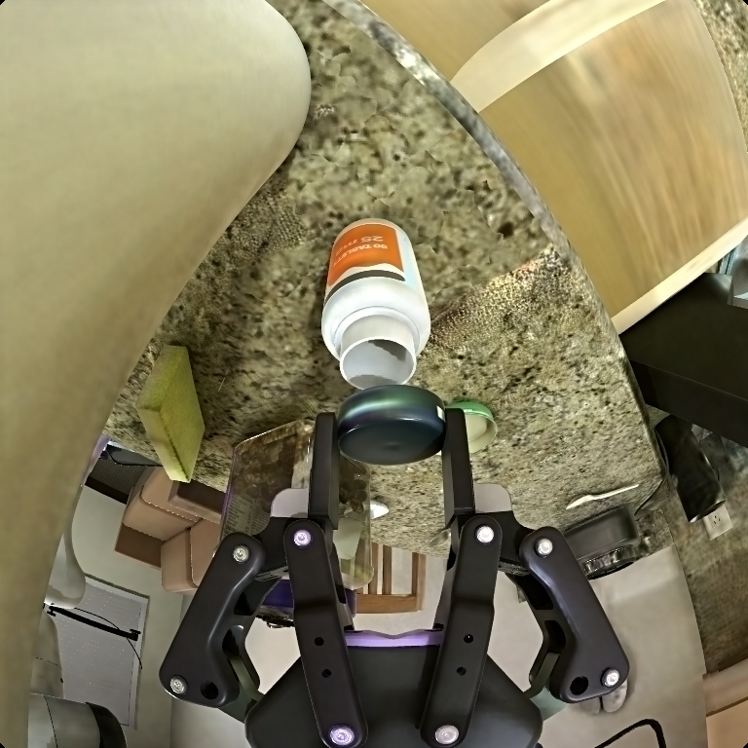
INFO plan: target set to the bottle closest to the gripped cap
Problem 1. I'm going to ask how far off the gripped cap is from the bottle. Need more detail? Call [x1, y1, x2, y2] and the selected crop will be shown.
[290, 260, 500, 470]
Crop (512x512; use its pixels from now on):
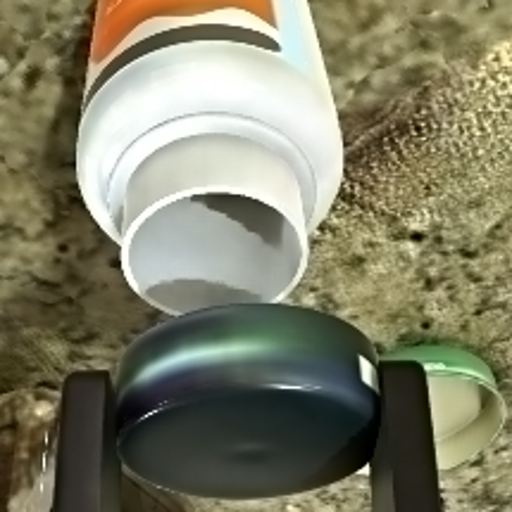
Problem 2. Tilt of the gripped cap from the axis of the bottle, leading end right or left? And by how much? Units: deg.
1 degree right
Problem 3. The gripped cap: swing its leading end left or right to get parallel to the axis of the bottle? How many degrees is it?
1 degree left
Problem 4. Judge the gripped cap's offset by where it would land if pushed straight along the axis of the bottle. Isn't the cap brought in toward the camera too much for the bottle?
No
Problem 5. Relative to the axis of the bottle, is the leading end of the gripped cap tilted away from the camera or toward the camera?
Toward
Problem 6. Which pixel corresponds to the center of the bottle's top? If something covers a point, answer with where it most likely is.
[215, 258]
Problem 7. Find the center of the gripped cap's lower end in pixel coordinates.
[247, 374]
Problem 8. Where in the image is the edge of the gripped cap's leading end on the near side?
[244, 300]
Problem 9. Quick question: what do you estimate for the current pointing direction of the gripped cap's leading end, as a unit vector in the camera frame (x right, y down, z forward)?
[-0.02, -0.81, 0.59]
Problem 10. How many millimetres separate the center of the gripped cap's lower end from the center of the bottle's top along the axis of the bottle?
22.4 mm
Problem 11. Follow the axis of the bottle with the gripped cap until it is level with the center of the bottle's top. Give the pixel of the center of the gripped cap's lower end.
[239, 271]
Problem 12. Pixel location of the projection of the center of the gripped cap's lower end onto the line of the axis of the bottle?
[220, 362]
